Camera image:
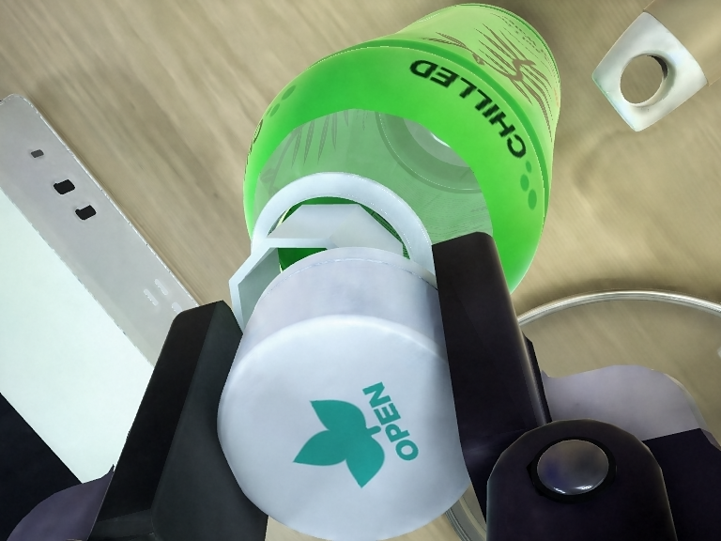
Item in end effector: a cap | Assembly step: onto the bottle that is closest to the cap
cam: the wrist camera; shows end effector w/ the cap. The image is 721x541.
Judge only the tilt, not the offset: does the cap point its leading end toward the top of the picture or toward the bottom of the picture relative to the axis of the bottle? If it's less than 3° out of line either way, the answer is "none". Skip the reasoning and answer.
none
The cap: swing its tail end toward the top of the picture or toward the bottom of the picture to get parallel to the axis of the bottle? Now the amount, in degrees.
1° up
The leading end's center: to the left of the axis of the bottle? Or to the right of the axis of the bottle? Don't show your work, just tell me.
Right
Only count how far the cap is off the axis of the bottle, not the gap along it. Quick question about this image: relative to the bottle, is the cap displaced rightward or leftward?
It's displaced rightward.
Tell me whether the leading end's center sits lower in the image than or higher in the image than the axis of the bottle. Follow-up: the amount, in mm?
1 mm lower
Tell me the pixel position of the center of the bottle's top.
x=305, y=312
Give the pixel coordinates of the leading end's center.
x=358, y=349
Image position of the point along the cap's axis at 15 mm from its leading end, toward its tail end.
x=352, y=411
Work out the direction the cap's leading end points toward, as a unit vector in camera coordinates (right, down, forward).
[0.04, -0.38, 0.92]
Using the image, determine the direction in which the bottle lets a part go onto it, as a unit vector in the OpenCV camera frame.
[0.25, -0.36, 0.90]
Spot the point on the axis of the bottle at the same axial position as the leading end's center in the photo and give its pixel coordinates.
x=286, y=337
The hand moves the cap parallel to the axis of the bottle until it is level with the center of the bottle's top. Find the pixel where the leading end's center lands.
x=373, y=322
